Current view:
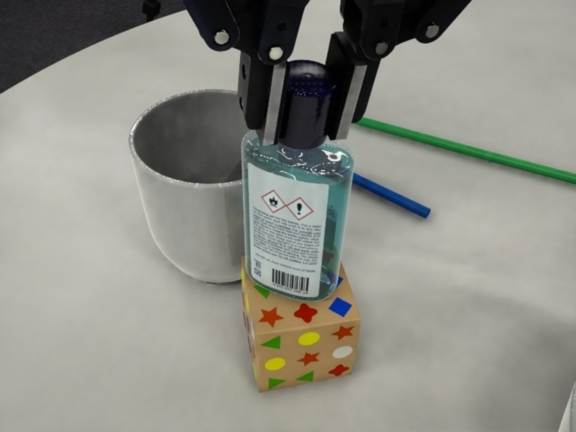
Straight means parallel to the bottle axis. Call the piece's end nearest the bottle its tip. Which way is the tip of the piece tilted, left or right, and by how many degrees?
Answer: Left, 5.1 degrees
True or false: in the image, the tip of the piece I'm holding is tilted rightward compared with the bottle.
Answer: False
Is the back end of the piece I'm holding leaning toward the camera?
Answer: Yes.
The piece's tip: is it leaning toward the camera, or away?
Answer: away
